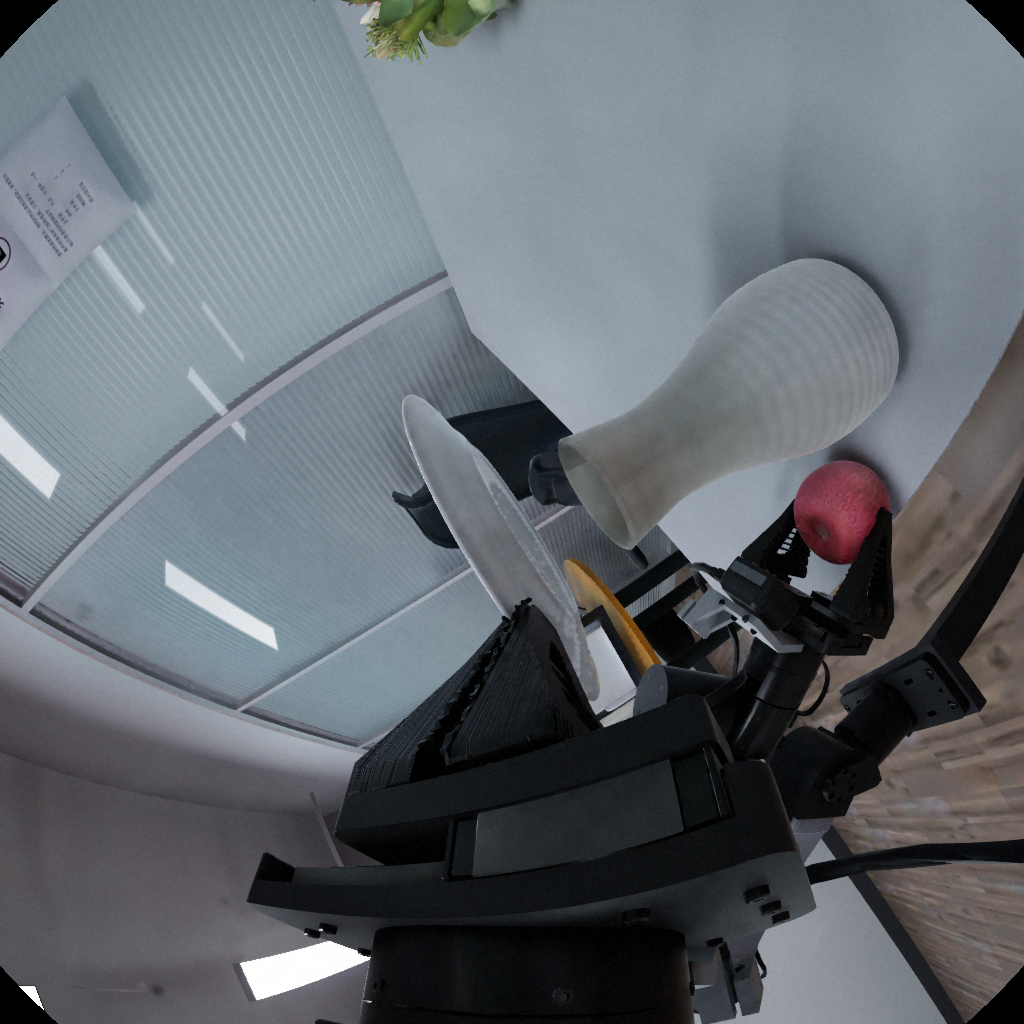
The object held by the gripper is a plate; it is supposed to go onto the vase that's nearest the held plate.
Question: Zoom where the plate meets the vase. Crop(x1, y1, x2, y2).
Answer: crop(360, 330, 670, 640)
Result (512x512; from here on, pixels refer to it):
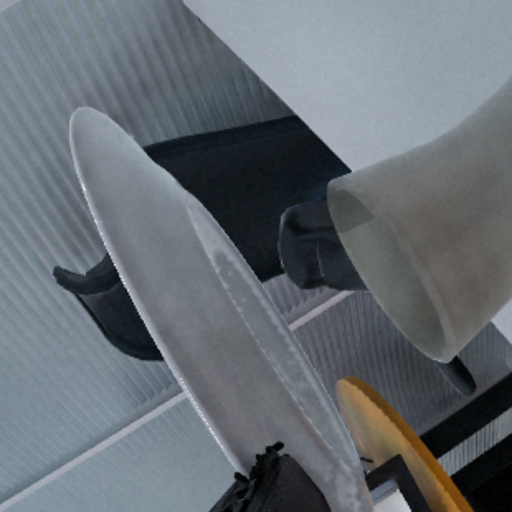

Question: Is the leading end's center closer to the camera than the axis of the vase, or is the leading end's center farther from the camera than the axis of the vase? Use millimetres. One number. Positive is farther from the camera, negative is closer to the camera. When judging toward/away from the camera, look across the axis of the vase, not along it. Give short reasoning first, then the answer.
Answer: Leading end at (276, 333), vase at (385, 274)
Gap along the axis ≈ 33.9 mm
Pushed straight on, it lands at (379, 266)
Its miss has a component of 1.1 px farther from the camera
Scale that way ≈ 0.87 px/mm
Offset = 1.1 / 0.87 = 1.3 mm
Final answer: 1.3

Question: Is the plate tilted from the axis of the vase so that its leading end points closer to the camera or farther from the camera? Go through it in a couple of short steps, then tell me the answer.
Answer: If it were straight, the plate would be seen about 85° from end-on
It's seen about 96° from end-on
Its rear end leans 96 - 85 = 11° farther from the camera, so its leading end points closer to the camera
Final answer: closer
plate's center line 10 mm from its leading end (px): (245, 353)
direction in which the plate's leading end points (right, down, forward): [0.84, -0.53, -0.11]
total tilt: 11°
